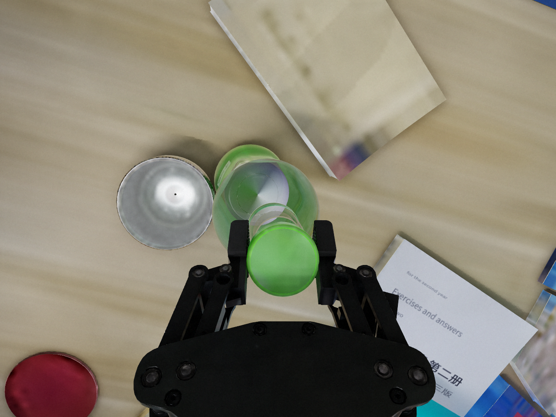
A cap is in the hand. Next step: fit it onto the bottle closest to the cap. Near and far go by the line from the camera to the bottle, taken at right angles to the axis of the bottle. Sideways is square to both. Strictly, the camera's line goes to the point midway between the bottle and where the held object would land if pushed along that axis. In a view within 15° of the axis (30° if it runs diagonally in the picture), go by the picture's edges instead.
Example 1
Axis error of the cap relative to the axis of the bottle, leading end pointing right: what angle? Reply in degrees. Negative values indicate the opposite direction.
+1
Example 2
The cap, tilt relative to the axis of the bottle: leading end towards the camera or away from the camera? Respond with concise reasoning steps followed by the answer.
If it were straight, the cap would be seen about 20° from end-on
It's seen about 7° from end-on
Its tail end leans 20 - 7 = 13° towards the camera, so its leading end points away from the camera
Answer: away
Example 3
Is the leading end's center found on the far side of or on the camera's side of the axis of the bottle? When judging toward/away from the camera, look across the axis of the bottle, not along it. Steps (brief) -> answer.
Leading end at (281, 255), bottle at (278, 240)
Gap along the axis ≈ 5.7 mm
Pushed straight on, it lands at (279, 251)
Its miss has a component of 10.9 px away from the camera
Scale that way ≈ 2.07 px/mm
Offset = 10.9 / 2.07 = 5.3 mm
Answer: far side
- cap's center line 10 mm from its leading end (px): (281, 258)
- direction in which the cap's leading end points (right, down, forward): [-0.01, 0.01, 1.00]
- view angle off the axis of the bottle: 17 degrees
